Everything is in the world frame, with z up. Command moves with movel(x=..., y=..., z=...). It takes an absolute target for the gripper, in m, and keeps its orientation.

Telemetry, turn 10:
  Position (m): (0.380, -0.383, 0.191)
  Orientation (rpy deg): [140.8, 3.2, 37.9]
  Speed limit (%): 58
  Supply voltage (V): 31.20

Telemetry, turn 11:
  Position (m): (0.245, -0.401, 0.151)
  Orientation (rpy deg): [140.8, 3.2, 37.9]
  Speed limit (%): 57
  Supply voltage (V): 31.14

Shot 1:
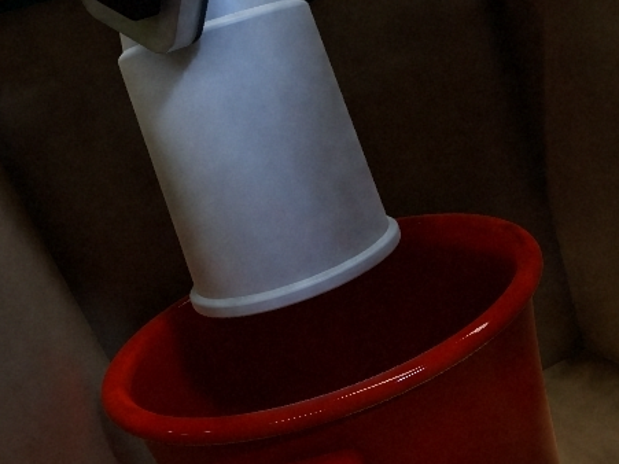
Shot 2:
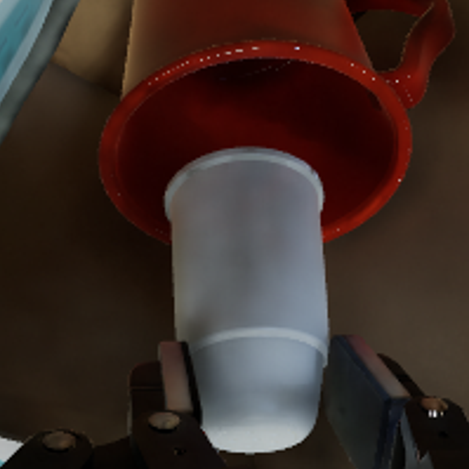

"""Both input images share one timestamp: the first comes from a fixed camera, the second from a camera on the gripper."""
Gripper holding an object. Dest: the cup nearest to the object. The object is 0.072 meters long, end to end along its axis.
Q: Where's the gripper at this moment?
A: (0.245, -0.401, 0.151)

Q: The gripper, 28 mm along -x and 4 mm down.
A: movel(x=0.217, y=-0.401, z=0.147)

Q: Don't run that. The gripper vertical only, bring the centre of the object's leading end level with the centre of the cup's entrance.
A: movel(x=0.245, y=-0.401, z=0.147)
